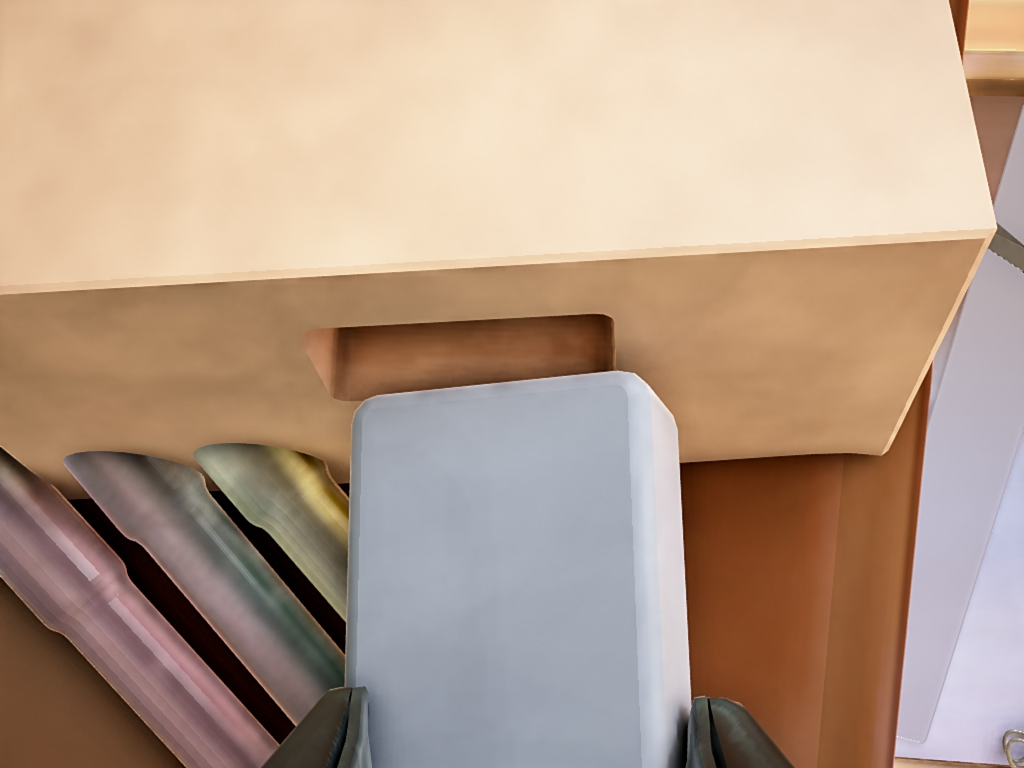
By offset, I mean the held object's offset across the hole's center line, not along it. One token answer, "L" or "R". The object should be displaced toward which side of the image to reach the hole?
L

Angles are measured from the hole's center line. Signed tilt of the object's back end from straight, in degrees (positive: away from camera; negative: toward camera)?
+9.4°

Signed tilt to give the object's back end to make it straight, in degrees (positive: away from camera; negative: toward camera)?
-9.4°

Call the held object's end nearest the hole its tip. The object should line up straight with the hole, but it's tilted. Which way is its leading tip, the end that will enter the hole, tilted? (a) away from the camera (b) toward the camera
b
